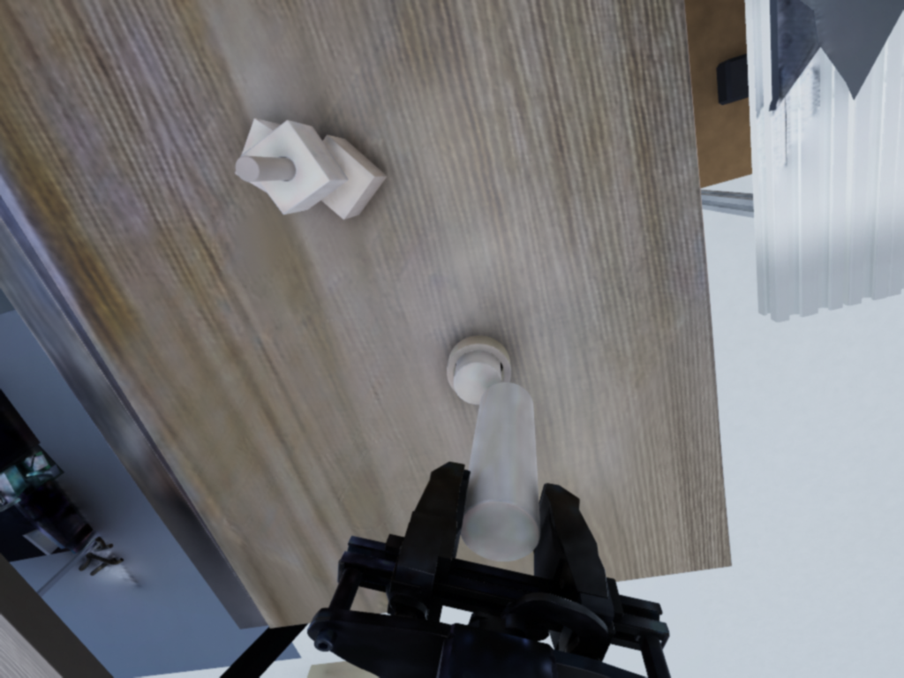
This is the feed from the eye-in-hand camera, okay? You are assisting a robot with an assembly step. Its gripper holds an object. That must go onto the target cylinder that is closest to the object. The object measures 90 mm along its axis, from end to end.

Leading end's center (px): (506, 405)
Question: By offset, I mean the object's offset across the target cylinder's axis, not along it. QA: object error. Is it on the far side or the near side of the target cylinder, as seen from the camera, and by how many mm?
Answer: Far side, 4.0 mm
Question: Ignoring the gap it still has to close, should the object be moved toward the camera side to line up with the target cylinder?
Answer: Yes
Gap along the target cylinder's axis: 18.5 mm
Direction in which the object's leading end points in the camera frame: [0.15, -0.37, 0.92]
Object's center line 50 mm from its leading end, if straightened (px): (511, 462)
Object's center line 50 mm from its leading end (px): (503, 462)
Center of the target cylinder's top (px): (477, 384)
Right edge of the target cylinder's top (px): (501, 383)
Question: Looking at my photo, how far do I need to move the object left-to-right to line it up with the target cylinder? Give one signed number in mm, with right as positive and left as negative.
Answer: -16.4 mm
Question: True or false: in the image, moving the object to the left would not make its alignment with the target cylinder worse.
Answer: True
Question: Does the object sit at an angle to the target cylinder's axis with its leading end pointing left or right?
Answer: Right
